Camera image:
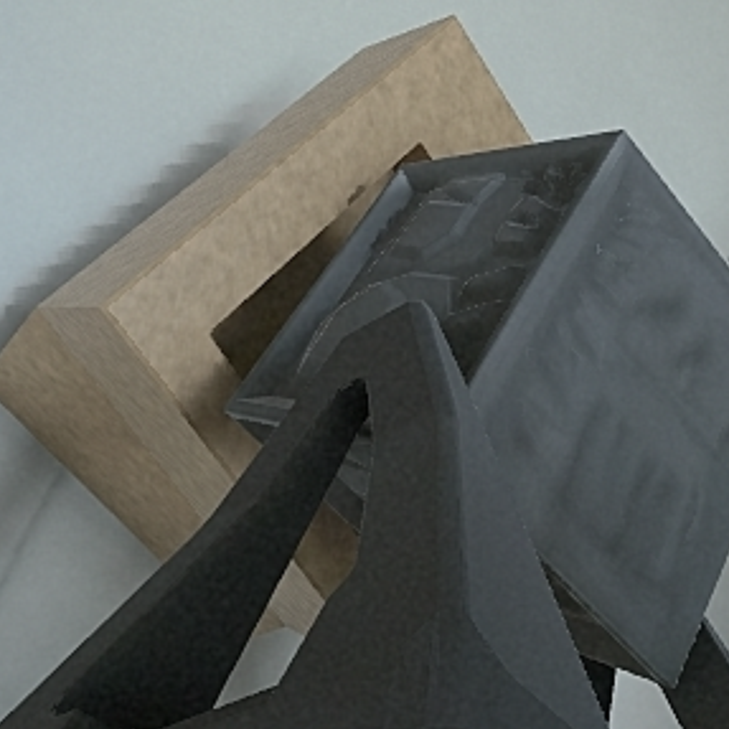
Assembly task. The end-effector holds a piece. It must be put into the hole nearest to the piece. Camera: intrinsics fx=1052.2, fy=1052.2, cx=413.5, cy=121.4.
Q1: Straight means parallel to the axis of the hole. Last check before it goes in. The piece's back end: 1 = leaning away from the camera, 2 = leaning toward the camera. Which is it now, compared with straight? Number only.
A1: 1

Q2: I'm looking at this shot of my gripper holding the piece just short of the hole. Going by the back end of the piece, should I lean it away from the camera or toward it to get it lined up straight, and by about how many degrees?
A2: Toward the camera, 2°

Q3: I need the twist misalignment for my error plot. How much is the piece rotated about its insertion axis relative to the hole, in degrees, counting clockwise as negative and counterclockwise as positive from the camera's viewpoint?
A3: 11°

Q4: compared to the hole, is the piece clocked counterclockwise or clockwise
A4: counterclockwise

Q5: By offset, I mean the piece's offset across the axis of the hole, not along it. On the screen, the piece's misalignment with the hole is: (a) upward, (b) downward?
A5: (b) downward

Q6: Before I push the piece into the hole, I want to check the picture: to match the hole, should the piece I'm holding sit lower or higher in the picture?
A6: higher

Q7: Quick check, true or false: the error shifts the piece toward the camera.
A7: True
